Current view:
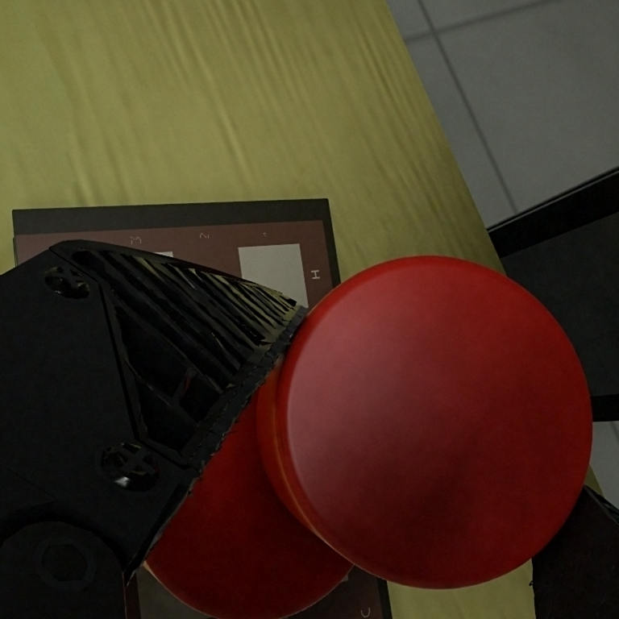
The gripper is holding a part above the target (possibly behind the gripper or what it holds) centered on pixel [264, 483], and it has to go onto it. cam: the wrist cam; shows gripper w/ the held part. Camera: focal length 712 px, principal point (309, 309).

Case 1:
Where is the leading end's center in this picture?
(382, 420)

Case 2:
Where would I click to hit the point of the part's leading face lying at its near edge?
(255, 416)

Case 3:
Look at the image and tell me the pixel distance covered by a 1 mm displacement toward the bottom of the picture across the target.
5.0

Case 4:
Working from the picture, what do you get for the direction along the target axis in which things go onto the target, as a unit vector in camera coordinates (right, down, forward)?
[-0.37, 0.17, 0.91]

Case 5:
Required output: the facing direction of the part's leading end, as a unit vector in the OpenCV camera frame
[-0.17, 0.17, 0.97]

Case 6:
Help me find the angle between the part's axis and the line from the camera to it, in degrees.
16

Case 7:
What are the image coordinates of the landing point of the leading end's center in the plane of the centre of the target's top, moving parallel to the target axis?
(368, 421)

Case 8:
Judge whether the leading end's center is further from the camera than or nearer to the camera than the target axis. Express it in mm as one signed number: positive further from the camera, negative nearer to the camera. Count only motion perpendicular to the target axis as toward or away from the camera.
23.7

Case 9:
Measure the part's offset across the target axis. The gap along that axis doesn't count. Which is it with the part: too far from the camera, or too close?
Too far from the camera, 23.7 mm.

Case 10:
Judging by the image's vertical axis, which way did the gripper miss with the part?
Up

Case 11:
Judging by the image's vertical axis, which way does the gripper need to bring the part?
Down

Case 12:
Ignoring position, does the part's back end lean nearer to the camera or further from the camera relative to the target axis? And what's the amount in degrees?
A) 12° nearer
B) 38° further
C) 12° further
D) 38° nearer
A

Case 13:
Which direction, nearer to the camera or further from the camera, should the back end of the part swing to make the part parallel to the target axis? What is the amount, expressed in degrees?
12° further
